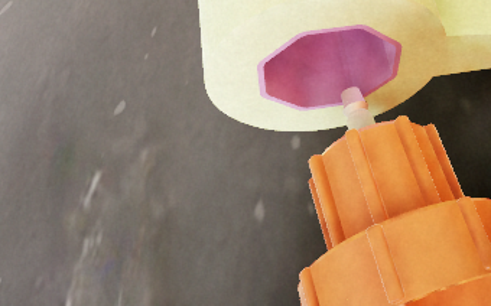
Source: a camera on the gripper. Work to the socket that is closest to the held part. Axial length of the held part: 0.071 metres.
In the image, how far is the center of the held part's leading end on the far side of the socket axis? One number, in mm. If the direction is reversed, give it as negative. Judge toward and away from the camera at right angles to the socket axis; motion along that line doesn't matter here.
7

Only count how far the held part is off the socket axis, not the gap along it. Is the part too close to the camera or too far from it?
Too far

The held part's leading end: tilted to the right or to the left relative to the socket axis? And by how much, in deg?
left, 6 degrees

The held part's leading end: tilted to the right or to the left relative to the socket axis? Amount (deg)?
left, 6 degrees

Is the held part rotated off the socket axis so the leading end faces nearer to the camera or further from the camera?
nearer

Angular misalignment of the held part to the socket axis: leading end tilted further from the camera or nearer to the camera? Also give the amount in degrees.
nearer, 2 degrees

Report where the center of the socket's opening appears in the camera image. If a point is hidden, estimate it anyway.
(330, 70)

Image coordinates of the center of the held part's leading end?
(350, 92)

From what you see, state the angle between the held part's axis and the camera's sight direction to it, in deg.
61 degrees

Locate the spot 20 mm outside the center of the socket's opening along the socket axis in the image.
(342, 126)

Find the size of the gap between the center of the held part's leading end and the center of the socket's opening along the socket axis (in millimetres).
5 mm

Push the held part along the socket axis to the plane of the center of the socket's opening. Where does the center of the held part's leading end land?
(347, 79)
